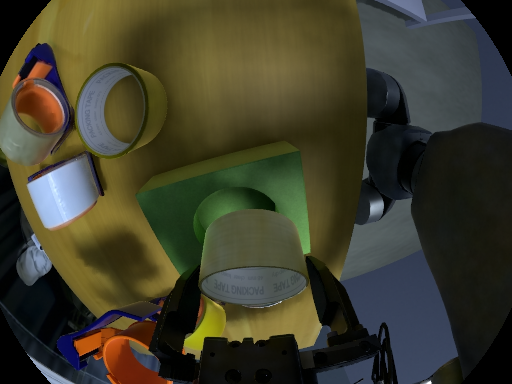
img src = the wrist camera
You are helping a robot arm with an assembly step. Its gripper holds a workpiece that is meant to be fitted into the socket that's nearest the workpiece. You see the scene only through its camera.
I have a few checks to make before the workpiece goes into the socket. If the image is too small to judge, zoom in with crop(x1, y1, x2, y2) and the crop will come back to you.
crop(100, 120, 310, 330)
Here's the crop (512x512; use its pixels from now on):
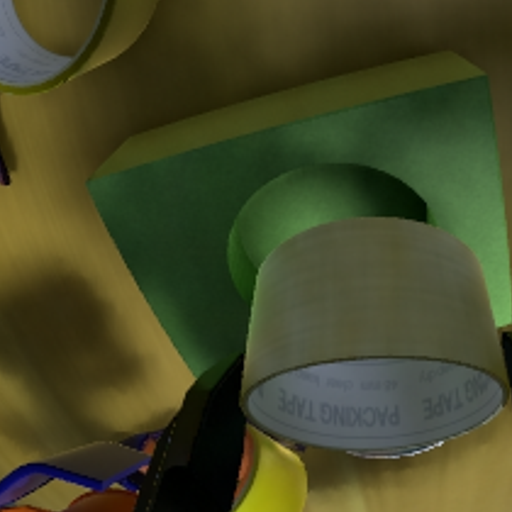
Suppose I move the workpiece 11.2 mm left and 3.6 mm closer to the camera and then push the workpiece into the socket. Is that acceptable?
No. Swing the workpiece's rear end 5° right and 16° closer to the camera, pivoting on its leading end. Then make that move, and guide it straight in.
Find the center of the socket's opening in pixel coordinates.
(335, 262)
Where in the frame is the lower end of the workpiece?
(370, 295)
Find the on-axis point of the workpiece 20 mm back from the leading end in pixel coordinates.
(372, 345)
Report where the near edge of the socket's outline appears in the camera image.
(323, 163)
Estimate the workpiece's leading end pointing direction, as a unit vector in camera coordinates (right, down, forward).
[-0.05, -0.64, 0.76]
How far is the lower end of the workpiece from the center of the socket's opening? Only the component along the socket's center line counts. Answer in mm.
17.5 mm
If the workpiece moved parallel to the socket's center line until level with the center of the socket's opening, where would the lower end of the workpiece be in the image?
(365, 267)
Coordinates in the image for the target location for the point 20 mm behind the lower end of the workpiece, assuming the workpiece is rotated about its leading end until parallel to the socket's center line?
(377, 334)
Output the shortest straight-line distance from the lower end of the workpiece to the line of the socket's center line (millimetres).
11.7
